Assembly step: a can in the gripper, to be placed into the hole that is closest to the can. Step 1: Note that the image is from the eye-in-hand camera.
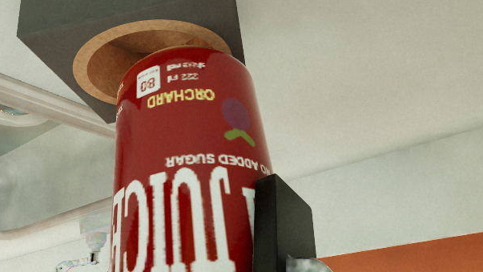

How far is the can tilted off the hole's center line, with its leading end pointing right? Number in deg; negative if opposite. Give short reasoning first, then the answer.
Leading end at (185, 83)
50 mm back along its center line: (194, 194)
If it were straight, that would be at (200, 199)
The difference has a component of 5.8 px left
At about 2.76 px/mm, that's 5.8 / 2.76 = 2.1 mm
Its tail end leans asin(2.1 / 50) = 2° that way, so its leading end points right
Answer: 2
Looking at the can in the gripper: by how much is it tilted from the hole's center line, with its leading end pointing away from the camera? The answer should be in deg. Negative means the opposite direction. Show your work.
If it were straight, the can would be seen about 60° from end-on
It's seen about 52° from end-on
Its tail end leans 60 - 52 = 8° towards the camera, so its leading end points away from the camera
Answer: 8
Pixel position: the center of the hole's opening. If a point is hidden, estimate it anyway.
(154, 71)
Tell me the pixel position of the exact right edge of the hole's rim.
(219, 64)
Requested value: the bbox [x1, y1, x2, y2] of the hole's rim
[86, 30, 218, 102]
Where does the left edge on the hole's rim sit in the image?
(88, 78)
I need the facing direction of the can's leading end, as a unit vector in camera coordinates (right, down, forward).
[-0.06, -0.81, 0.59]
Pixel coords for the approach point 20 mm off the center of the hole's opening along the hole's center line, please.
(157, 112)
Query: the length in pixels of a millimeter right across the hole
2.3
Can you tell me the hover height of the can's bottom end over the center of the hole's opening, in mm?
8.0 mm
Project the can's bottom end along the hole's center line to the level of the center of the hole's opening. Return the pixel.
(183, 67)
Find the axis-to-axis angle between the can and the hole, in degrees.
8°
